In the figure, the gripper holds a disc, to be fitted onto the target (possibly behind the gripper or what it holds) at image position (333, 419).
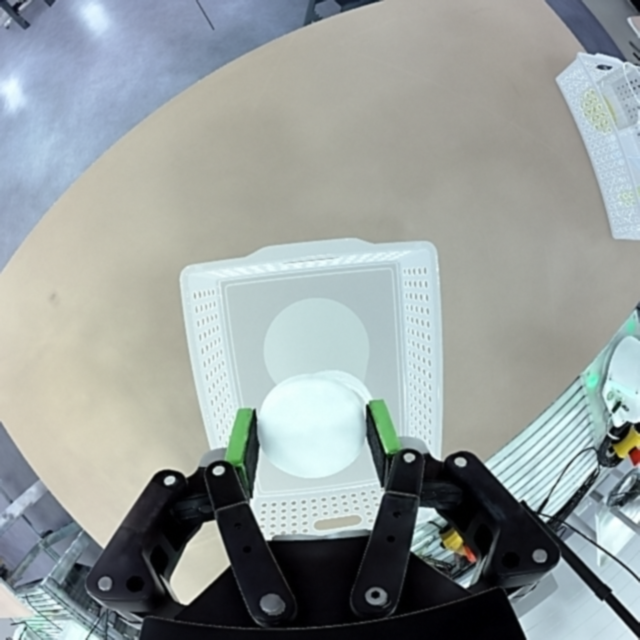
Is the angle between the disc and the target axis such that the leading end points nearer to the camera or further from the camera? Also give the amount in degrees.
0°

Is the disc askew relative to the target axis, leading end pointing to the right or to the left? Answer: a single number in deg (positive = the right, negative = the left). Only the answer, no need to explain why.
1

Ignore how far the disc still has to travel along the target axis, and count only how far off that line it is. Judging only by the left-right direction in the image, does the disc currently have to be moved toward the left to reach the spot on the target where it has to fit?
No

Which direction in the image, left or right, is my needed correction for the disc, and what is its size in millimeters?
Right, 11.2 mm
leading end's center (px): (311, 422)
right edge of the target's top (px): (377, 411)
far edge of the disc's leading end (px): (319, 464)
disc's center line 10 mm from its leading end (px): (312, 430)
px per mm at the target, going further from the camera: 1.7
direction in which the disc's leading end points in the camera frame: [-0.05, -0.13, 0.99]
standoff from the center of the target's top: 0.11 cm
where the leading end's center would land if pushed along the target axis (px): (311, 421)
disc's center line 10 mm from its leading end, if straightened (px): (312, 431)
